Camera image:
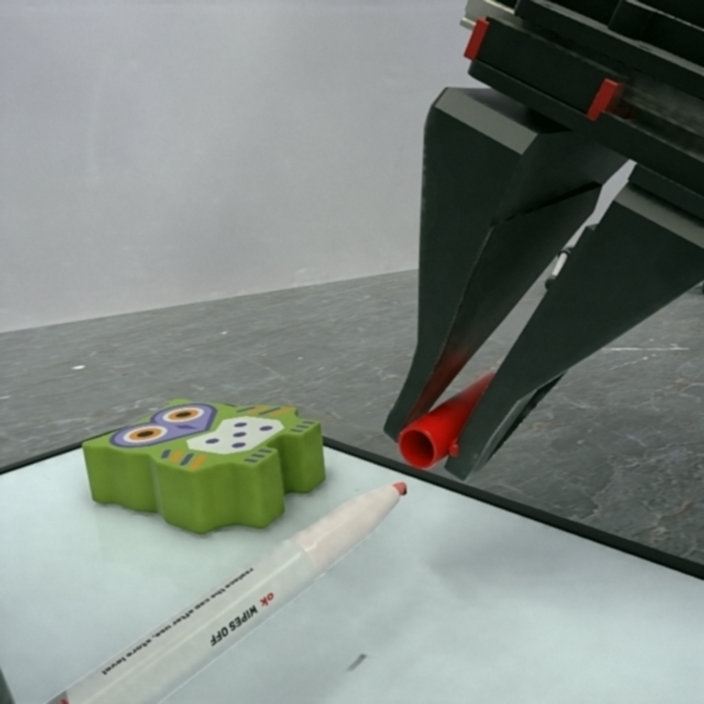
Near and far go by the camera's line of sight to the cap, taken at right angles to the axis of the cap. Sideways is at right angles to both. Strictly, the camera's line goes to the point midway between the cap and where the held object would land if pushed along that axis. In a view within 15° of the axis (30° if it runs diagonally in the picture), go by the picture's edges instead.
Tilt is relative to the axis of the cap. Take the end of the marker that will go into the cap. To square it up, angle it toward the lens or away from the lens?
Away from the lens

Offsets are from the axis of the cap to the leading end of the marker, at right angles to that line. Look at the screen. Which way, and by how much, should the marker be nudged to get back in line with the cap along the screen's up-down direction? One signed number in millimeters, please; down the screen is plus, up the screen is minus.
-4.9 mm

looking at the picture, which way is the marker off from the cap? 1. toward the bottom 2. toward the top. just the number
1

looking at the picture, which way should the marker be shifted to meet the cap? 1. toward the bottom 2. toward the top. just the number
2
